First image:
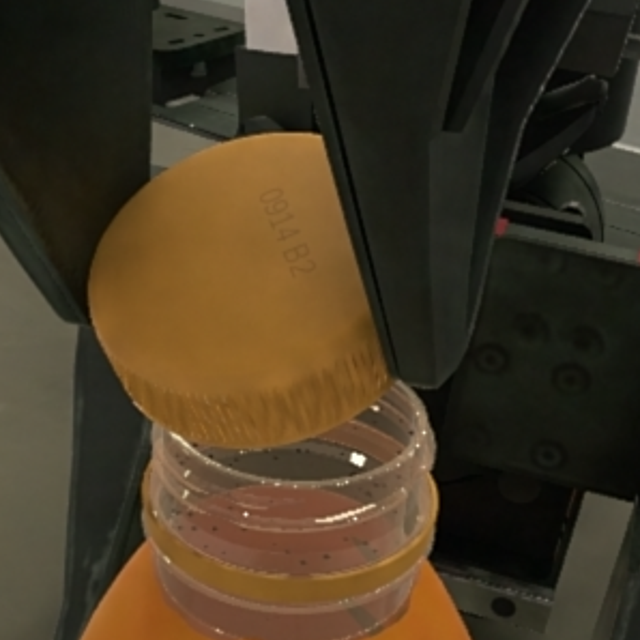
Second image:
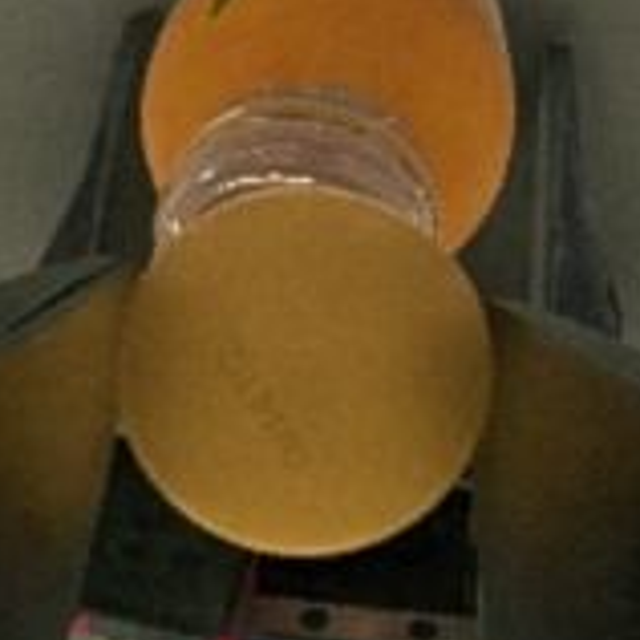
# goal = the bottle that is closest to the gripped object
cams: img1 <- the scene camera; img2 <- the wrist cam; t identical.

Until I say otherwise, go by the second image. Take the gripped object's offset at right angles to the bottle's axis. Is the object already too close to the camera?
Yes
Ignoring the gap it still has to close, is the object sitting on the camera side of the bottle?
Yes
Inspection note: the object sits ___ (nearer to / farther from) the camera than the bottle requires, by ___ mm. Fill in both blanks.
Nearer to, 0.9 mm
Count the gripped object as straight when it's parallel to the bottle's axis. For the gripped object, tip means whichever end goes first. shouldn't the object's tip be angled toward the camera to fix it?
yes
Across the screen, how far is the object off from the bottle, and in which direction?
3.7 mm to the right
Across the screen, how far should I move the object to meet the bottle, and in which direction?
3.7 mm to the left
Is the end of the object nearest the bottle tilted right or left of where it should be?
left
